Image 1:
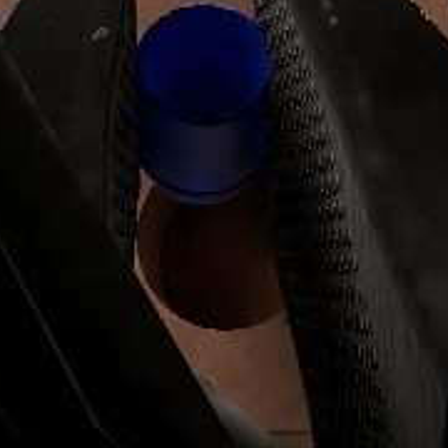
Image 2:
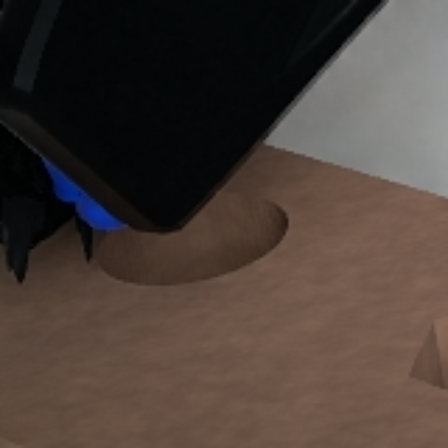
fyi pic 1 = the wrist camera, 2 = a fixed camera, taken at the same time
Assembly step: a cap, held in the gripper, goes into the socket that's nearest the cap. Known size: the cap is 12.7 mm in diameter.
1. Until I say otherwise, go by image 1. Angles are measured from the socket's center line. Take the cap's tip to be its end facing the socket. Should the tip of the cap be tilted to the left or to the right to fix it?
The tip should be tilted to the right.
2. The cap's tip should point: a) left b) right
b
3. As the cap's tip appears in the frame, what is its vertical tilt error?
Tip tilted down
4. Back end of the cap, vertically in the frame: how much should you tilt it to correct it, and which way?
9.3°, down
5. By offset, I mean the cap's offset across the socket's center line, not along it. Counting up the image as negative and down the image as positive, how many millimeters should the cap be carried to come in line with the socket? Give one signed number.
+5 mm
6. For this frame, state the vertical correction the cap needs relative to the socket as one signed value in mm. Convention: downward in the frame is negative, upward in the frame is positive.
-5 mm
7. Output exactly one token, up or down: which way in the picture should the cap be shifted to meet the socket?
down
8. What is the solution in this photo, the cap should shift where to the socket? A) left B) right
B
